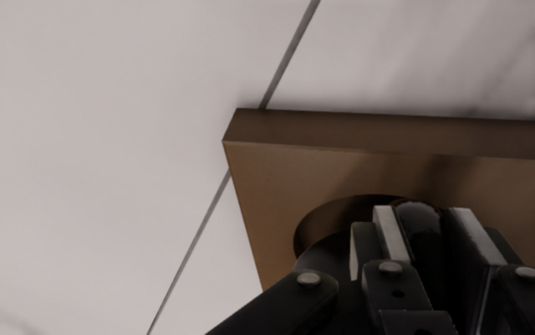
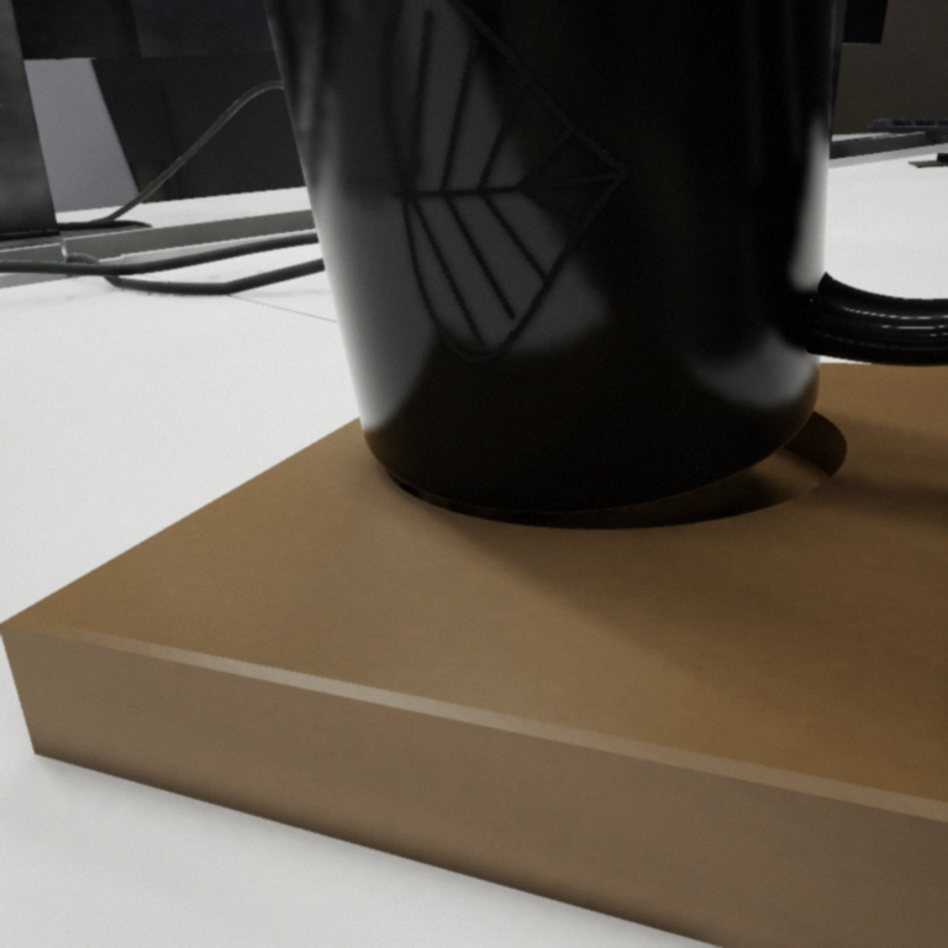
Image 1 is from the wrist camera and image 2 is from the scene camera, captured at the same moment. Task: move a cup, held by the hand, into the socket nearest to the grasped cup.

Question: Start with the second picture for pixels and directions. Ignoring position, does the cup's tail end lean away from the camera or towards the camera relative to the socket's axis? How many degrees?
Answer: 10° towards

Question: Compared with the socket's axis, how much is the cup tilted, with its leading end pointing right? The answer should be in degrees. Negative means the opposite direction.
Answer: 3
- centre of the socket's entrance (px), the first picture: [387, 260]
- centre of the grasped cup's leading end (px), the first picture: [385, 281]
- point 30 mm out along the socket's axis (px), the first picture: [379, 321]
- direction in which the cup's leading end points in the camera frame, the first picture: [0.07, -0.70, 0.71]
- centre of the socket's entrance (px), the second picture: [606, 437]
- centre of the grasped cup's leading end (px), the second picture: [583, 395]
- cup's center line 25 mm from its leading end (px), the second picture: [570, 265]
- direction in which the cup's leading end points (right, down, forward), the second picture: [0.15, 0.86, 0.50]
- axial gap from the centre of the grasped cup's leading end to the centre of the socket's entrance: 8.0 mm
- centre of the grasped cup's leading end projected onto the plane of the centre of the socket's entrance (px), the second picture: [584, 436]
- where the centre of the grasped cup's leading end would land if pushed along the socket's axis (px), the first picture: [387, 266]
